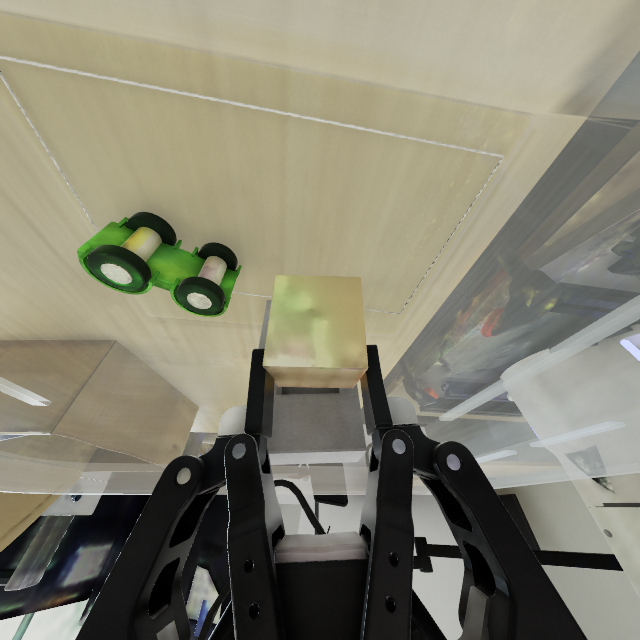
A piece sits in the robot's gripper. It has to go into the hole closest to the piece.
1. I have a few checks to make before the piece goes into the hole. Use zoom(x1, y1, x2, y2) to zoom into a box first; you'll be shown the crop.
zoom(230, 220, 420, 410)
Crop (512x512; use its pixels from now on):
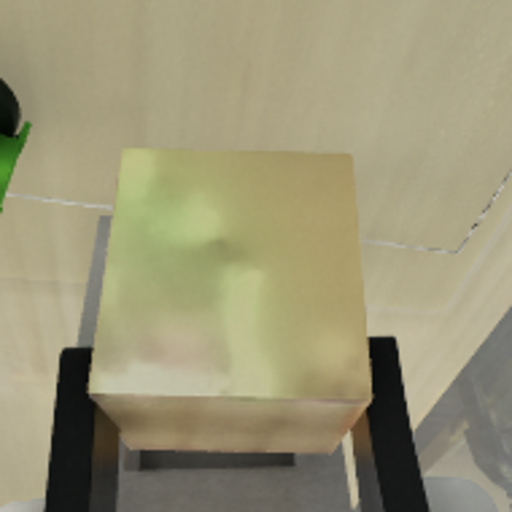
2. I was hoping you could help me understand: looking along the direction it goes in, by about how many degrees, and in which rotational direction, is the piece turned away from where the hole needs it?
3° clockwise
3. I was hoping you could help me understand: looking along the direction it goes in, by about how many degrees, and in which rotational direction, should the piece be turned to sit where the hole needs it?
3° counterclockwise
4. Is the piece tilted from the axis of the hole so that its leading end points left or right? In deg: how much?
0°
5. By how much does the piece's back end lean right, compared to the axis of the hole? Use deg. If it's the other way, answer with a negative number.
0
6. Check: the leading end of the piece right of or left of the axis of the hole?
right
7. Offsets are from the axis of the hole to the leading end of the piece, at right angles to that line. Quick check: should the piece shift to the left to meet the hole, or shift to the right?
It should shift to the left.
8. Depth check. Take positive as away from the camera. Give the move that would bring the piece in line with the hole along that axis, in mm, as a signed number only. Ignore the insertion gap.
+6
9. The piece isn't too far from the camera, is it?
No, it isn't.
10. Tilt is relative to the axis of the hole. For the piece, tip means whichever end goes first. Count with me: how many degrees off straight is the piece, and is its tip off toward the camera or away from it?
13 degrees, away from the camera.
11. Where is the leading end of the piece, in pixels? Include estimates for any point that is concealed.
(233, 347)
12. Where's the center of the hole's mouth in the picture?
(215, 381)
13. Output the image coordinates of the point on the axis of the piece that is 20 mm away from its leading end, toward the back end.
(233, 315)
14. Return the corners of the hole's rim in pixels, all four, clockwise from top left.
(138, 310), (290, 307), (307, 466), (122, 471)
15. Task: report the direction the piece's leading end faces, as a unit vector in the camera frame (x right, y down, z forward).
[-0.01, 0.46, 0.89]
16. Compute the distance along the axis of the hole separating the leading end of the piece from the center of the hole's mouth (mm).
28
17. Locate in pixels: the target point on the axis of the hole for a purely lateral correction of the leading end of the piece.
(212, 326)
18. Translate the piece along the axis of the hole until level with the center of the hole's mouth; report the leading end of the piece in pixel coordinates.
(233, 400)
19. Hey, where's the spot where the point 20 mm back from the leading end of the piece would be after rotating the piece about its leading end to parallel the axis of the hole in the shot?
(233, 298)
